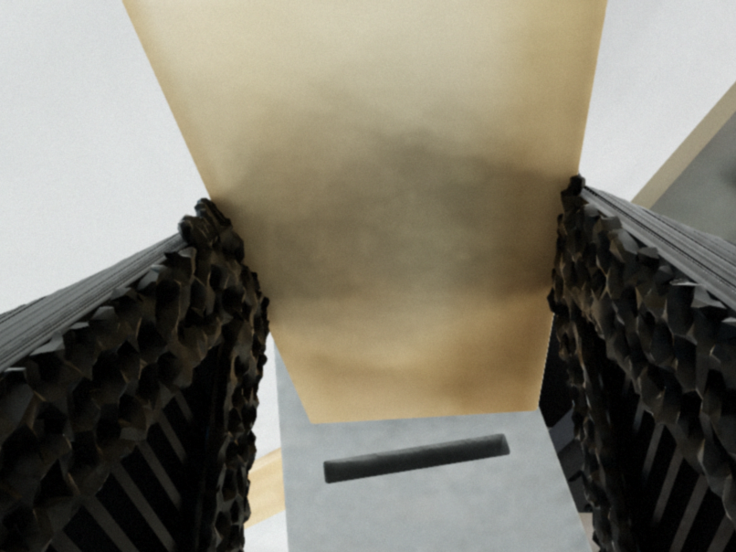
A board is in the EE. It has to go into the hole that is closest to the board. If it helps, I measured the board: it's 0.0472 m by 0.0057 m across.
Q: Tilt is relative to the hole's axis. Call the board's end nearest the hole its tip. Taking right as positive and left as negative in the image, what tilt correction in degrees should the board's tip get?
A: -4.8°
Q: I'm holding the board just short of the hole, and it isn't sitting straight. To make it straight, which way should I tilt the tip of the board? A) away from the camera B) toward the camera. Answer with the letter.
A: B
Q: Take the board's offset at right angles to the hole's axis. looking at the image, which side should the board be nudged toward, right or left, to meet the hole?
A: left
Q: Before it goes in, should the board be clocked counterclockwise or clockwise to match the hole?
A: counterclockwise
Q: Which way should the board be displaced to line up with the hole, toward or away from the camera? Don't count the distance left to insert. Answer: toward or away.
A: away
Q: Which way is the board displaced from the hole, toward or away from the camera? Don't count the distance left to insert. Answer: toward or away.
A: toward
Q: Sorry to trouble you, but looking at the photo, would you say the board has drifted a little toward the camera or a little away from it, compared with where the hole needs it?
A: toward
